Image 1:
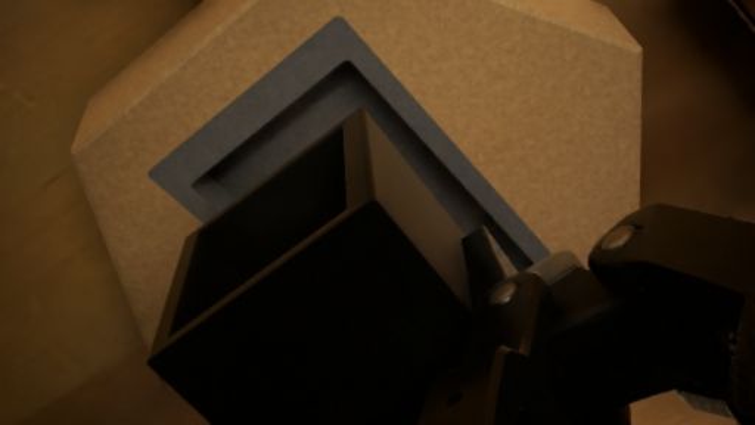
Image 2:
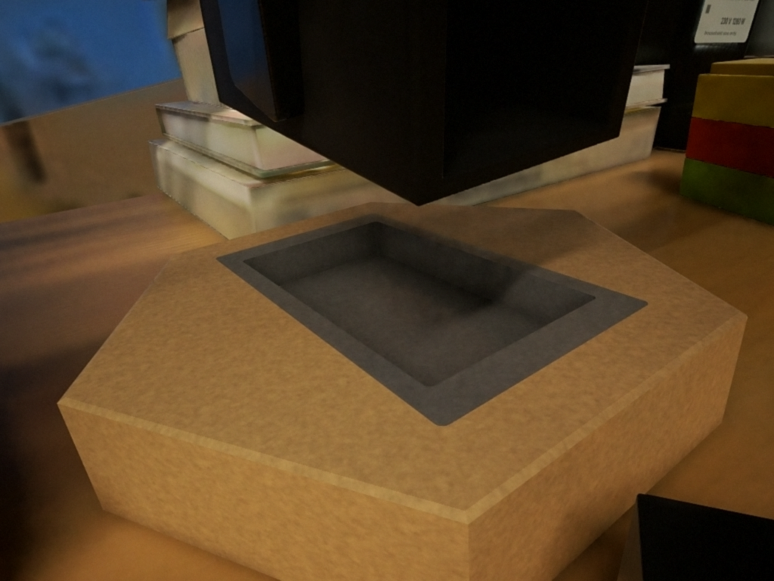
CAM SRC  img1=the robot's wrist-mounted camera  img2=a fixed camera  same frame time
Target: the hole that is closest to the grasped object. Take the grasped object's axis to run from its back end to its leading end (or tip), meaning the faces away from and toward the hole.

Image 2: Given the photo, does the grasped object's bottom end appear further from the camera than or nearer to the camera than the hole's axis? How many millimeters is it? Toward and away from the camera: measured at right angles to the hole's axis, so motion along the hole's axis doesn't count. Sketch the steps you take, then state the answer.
Image 2: leading end at (385, 117), hole at (393, 276)
Image 1: leading end at (393, 314), hole at (380, 236)
Let g be the gap along the axis, d the offset away from image 2's camera, and s the offset to the right in image 2
s ≈ 1.0 mm
In image 2 it looks 33.4 mm out along the axis: 0.92 g + 0.4 d = 33.4
In image 1 it looks 16.6 mm out along the axis: 0.58 g + 0.81 d - 0.07 s = 16.6
Solving: g = 39.7 mm, d = -7.9 mm
Final answer: 7.9 mm nearer
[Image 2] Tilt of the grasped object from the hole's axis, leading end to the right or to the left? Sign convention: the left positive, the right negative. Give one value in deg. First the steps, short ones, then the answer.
Leading end at (385, 117)
10 mm back along its center line: (382, 65)
If it were straight, that would be at (381, 65)
The difference has a component of 1.1 px to the right
At about 4.99 px/mm, that's 1.1 / 4.99 = 0.2 mm
Its back end leans asin(0.2 / 10) = 1° that way, so its leading end points to the left
Final answer: 1
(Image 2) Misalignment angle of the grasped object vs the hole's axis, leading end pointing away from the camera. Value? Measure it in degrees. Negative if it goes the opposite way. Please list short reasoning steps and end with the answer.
If it were straight, the grasped object would be seen about 84° from end-on
It's seen about 75° from end-on
Its back end leans 84 - 75 = 9° nearer to the camera, so its leading end points further from the camera
Final answer: 9
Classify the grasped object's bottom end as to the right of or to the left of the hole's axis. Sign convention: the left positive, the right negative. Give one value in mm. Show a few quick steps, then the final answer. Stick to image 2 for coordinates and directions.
Leading end at (385, 117), hole at (393, 276)
Gap along the axis ≈ 39.9 mm
Pushed straight in, it lands at (398, 289)
Its miss has a component of 4.0 px to the right
Scale that way ≈ 4.0 px/mm
Offset = 4.0 / 4.0 = 1.0 mm
Final answer: -1.0
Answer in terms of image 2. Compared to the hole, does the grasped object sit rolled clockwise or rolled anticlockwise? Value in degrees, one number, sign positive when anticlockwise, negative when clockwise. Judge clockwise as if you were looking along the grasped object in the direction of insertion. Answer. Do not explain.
-3
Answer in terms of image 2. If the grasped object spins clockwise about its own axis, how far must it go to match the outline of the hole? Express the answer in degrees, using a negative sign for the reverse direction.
-3
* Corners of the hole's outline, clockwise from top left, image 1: (188, 184), (347, 58), (551, 282), (406, 376)
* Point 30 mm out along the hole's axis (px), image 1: (394, 313)
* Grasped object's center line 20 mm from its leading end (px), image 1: (402, 370)
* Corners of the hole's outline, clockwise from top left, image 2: (241, 260), (376, 221), (599, 297), (428, 388)
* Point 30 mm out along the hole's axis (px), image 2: (383, 158)
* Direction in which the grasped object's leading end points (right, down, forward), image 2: [0.05, 0.83, 0.55]
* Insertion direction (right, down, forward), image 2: [0.08, 0.90, 0.42]
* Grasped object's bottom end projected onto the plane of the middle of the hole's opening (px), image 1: (375, 209)
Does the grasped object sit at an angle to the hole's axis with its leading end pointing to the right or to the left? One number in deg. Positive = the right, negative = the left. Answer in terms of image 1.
1
